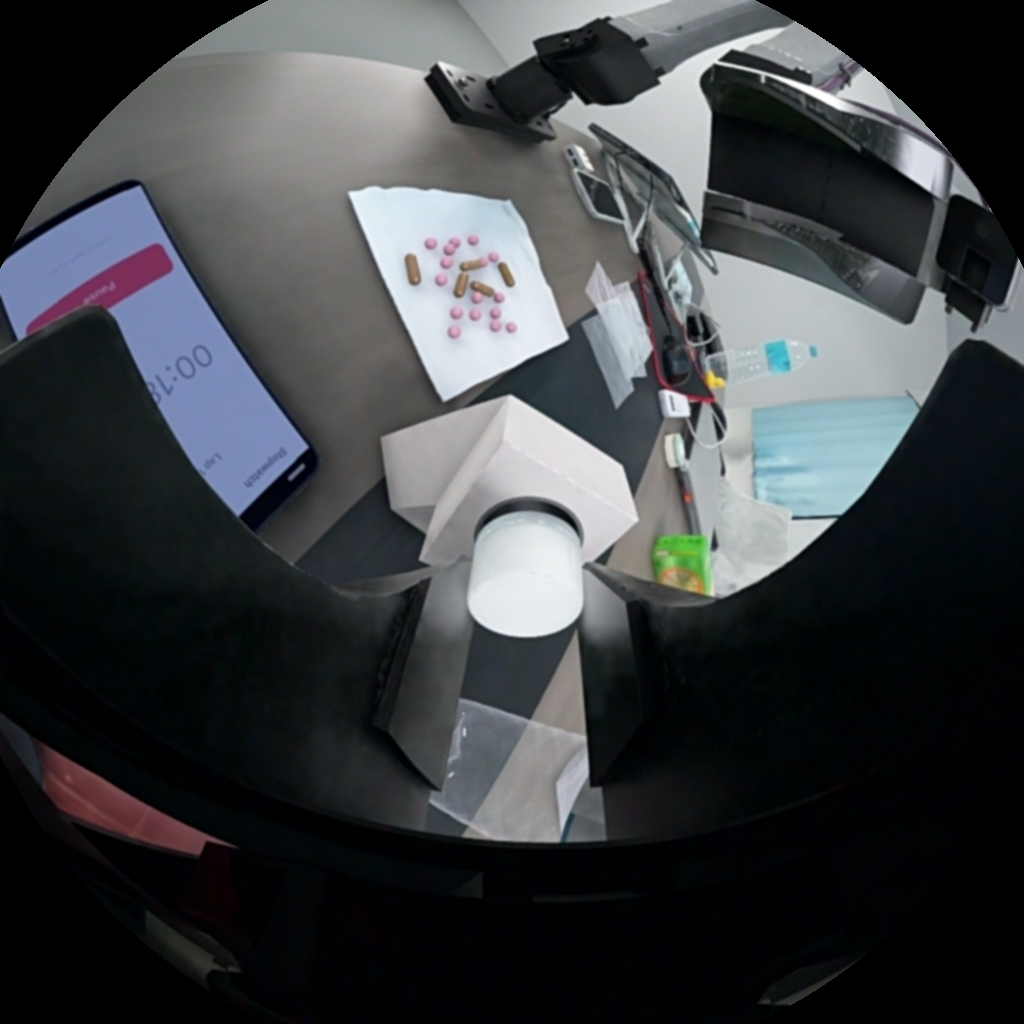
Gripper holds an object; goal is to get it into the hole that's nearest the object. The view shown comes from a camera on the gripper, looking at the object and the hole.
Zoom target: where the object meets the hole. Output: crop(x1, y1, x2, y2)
crop(450, 460, 670, 680)
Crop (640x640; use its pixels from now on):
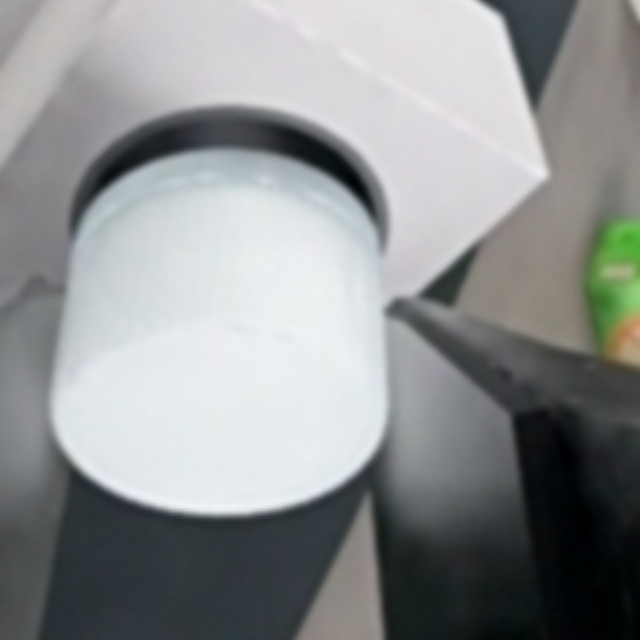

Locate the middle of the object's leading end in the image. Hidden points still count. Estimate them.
(225, 266)

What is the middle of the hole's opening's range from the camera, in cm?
12.5 cm

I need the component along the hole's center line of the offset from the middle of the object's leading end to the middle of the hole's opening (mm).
8.3 mm

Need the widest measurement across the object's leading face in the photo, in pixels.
308 px

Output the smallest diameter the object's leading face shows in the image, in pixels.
212 px

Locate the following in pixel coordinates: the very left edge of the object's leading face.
(69, 259)

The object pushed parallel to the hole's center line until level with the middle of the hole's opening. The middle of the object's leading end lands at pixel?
(227, 211)

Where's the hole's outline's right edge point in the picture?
(378, 239)

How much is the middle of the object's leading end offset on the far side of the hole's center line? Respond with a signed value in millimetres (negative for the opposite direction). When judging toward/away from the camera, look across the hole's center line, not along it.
-3.4

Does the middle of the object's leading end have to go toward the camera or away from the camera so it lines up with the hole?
away

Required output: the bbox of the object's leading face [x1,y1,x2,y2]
[72, 149, 380, 362]

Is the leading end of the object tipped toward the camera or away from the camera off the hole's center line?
toward

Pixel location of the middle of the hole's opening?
(228, 234)

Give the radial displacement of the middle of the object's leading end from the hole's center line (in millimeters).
3.4 mm
